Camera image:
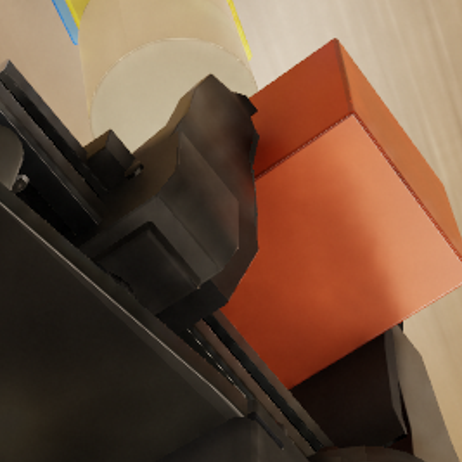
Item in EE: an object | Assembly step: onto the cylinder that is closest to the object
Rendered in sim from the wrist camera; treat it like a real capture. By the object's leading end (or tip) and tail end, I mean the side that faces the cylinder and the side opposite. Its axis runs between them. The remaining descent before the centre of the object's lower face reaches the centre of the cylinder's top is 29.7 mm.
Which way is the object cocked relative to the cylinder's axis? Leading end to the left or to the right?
Right

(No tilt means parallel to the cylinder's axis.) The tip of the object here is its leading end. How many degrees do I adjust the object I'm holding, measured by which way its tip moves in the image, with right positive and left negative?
-6°

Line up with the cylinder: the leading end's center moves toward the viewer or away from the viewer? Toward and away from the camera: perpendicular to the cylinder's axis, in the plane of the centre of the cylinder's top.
Toward

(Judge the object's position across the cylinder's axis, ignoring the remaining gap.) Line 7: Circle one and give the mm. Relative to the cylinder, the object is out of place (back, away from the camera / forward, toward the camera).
Back, away from the camera, 2.8 mm

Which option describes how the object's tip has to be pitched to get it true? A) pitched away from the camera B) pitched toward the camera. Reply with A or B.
B

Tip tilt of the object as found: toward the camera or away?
As found, the tip is tilted 12° away from the camera.

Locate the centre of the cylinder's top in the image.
(175,115)

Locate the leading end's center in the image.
(228,221)

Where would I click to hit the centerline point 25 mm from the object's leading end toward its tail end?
(229,299)

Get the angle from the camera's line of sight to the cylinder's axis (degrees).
32 degrees

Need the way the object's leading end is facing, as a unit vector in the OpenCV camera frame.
[0.06, -0.42, 0.90]

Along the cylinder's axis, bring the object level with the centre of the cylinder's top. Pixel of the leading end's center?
(201,122)

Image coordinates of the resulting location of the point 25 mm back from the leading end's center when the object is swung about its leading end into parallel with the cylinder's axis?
(256,324)

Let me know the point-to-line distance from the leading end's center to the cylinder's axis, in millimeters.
5.0 mm
